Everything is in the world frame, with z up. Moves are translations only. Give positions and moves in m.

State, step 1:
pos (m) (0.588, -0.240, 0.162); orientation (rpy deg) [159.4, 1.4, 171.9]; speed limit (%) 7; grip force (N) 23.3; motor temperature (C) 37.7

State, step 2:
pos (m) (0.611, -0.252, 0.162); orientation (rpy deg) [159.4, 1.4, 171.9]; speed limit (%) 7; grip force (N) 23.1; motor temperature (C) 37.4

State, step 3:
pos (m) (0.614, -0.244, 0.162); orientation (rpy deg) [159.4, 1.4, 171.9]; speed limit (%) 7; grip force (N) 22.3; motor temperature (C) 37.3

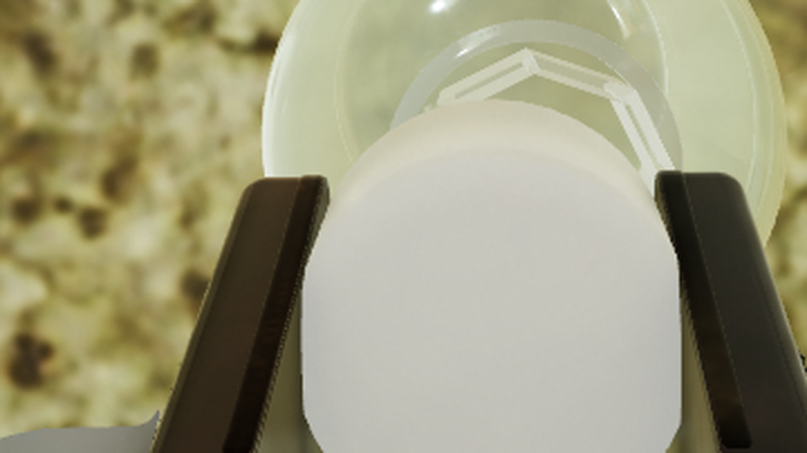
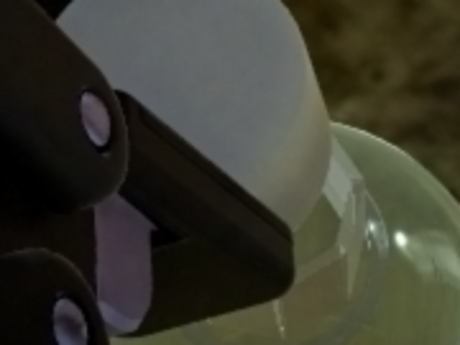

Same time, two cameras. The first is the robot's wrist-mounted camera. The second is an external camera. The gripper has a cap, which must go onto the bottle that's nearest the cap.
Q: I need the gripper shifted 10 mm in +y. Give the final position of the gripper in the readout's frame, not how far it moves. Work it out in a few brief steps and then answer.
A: Now at (0.614, -0.244, 0.162)
Move by (0.000, 0.010, 0.000)
x: 0.614 + 0.000 = 0.614
y: -0.244 + 0.010 = -0.234
z: 0.162 + 0.000 = 0.162
So: (0.614, -0.234, 0.162)
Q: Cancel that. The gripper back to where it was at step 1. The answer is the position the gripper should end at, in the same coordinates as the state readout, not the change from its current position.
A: (0.588, -0.240, 0.162)
